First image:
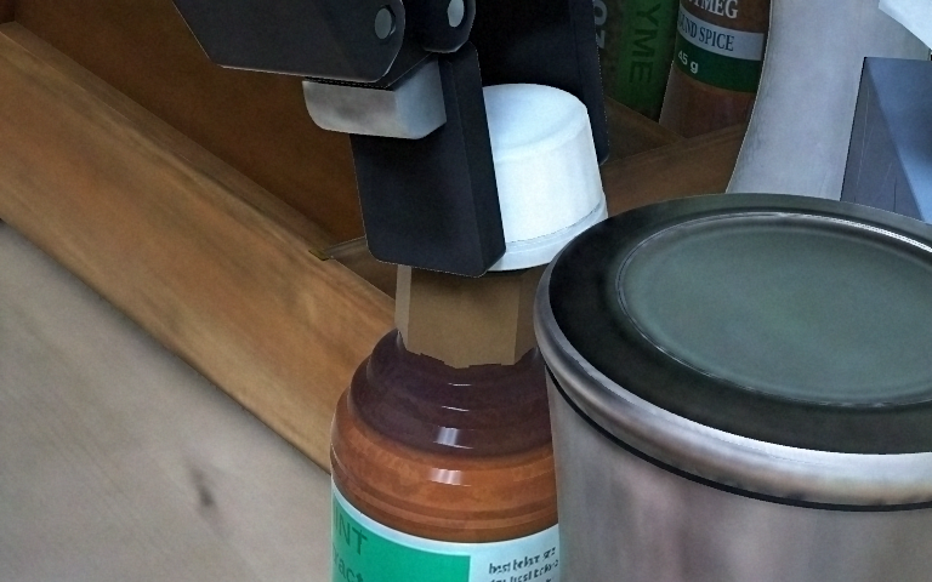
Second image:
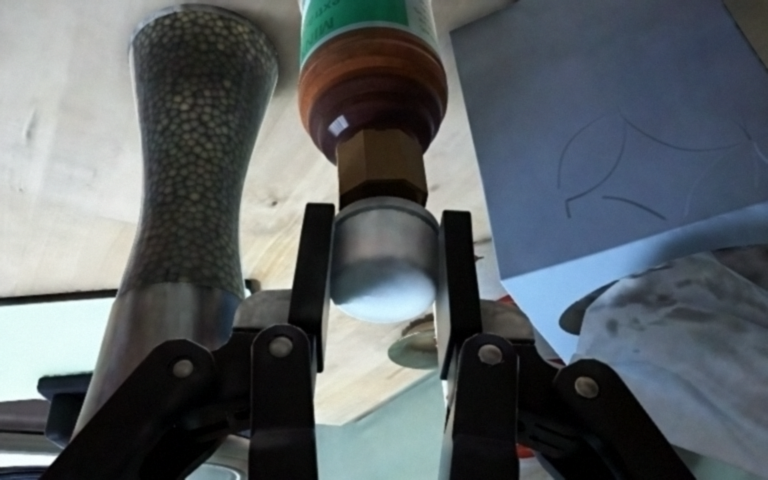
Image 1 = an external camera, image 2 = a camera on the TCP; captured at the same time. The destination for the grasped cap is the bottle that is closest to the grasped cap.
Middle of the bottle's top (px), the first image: x=474, y=243
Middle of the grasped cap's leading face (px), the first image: x=514, y=226
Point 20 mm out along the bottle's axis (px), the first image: x=483, y=131
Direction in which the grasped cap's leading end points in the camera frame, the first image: [0.13, 0.87, 0.47]
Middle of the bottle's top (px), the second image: x=383, y=205
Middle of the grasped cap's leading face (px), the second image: x=384, y=235
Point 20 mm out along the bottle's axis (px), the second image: x=389, y=272
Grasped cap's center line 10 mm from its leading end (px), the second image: x=384, y=264
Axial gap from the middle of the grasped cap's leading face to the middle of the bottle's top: 5 mm
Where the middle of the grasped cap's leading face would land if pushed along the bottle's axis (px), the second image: x=383, y=219
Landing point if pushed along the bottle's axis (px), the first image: x=512, y=254
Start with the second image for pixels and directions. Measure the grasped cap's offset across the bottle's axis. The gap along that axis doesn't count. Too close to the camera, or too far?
Too far.
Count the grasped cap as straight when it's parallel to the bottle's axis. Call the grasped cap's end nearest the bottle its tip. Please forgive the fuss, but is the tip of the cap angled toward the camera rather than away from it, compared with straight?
No
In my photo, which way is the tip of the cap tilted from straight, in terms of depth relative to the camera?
Away from the camera
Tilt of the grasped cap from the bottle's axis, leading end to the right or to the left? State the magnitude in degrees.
5° right
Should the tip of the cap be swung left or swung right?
It should be swung left.
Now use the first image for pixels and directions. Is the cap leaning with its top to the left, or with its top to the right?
Top to the left
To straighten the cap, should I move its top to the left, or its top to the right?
Top to the right
